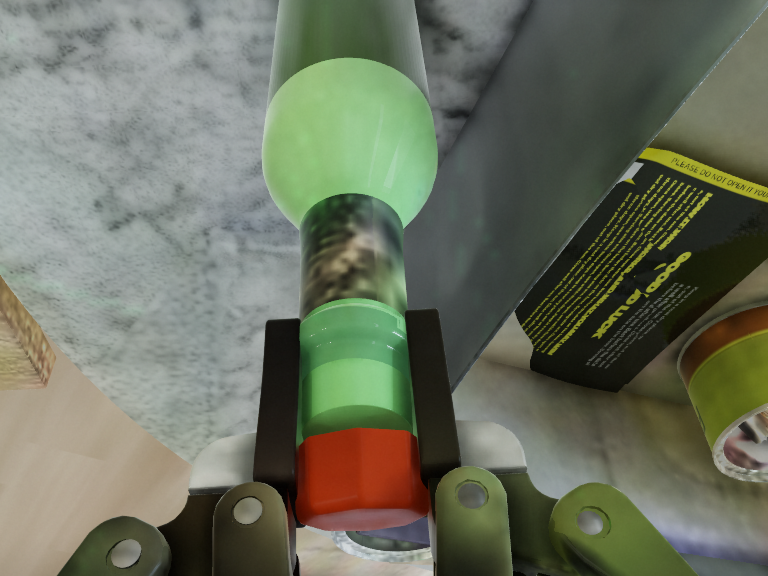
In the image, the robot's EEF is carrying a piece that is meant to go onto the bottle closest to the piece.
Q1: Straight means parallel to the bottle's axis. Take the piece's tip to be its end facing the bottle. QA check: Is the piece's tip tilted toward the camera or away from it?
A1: The tip is tilted 16° toward the camera.
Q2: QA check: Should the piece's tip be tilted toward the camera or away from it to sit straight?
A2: The tip should be tilted 16° away from the camera.
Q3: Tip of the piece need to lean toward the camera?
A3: No
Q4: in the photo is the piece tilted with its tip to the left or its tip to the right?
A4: left
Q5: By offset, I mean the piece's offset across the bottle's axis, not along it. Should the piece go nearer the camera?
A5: No
